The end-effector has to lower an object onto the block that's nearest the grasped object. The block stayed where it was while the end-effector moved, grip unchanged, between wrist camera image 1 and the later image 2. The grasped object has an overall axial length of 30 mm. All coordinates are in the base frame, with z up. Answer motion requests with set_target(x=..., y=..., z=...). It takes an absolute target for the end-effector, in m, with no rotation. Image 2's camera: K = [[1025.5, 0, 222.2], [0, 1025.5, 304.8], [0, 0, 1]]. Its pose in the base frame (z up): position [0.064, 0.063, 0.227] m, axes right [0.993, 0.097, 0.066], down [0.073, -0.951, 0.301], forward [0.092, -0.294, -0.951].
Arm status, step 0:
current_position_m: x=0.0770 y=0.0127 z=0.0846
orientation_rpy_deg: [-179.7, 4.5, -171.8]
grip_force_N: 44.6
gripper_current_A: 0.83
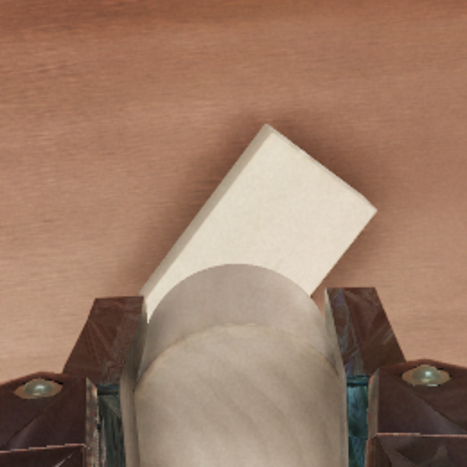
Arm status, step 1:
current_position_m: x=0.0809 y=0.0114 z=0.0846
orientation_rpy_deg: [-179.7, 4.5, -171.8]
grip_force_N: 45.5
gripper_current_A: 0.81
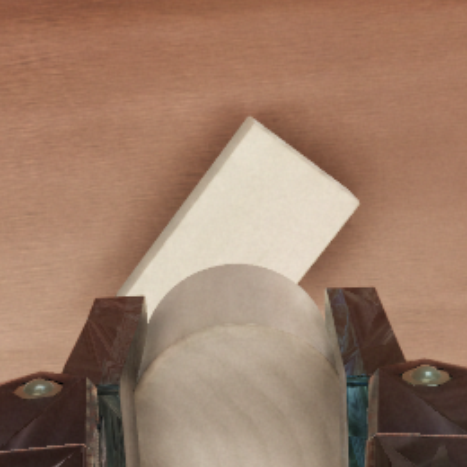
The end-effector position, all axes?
x=0.0809 y=0.0114 z=0.0846

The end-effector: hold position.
set_target(x=0.0809, y=0.0114, z=0.0846)

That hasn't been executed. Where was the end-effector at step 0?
x=0.0770 y=0.0127 z=0.0846
